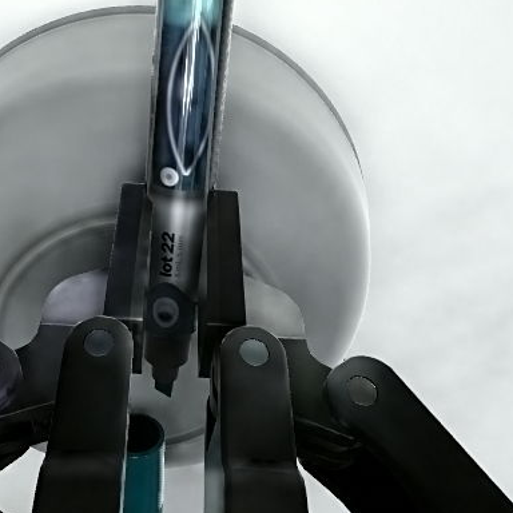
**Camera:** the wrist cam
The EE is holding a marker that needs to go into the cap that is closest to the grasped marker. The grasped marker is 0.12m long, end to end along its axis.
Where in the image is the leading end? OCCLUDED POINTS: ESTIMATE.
(166, 392)

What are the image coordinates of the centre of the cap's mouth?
(136, 433)

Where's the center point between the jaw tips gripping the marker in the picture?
(177, 215)

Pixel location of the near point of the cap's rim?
(134, 452)

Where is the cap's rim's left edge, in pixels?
(112, 432)

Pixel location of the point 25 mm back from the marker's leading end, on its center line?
(172, 316)

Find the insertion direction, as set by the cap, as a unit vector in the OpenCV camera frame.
[-0.08, 0.92, 0.39]

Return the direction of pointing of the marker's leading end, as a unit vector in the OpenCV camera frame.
[-0.08, 0.91, 0.41]

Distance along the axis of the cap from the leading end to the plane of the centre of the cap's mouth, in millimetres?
15.7 mm

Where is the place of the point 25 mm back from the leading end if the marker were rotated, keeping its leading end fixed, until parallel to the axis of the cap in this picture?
(172, 315)

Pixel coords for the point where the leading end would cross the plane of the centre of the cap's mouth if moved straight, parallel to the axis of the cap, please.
(162, 435)

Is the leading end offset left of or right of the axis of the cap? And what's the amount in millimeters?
right, 7.5 mm

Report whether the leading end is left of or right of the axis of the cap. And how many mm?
right, 7.5 mm

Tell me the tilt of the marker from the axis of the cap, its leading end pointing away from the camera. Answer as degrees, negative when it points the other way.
1.2
